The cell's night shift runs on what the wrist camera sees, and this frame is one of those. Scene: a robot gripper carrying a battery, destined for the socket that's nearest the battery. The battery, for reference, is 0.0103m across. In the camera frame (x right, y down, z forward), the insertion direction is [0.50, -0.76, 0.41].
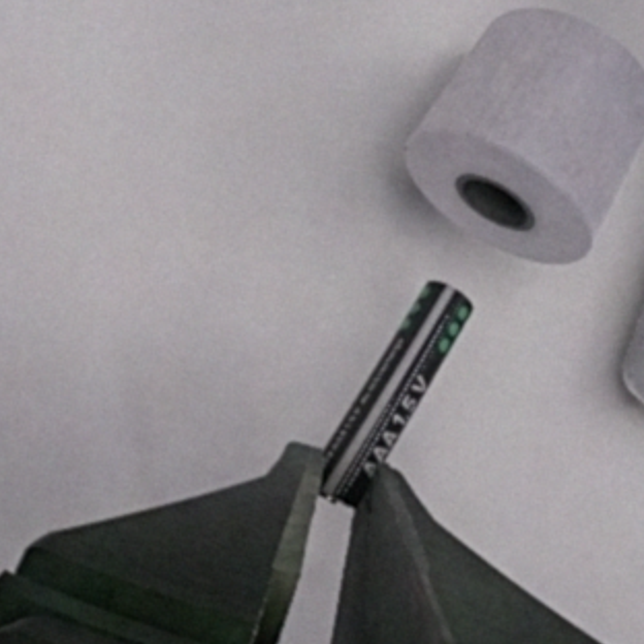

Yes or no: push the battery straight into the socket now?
No. Tilt the battery's back end 3° away from the camera, pivoting on its leading end. Move the battery 1.9 mm left and 5.3 mm toward the camera. Then slide it straight in.
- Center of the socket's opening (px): (494, 203)
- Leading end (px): (451, 294)
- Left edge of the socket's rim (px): (462, 183)
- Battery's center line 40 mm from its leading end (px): (339, 479)
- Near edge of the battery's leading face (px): (456, 285)
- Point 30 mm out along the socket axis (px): (412, 336)
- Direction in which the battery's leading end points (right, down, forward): [0.48, -0.74, 0.46]
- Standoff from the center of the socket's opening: 18.1 mm
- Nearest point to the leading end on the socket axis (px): (446, 281)
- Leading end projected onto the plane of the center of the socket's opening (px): (497, 218)
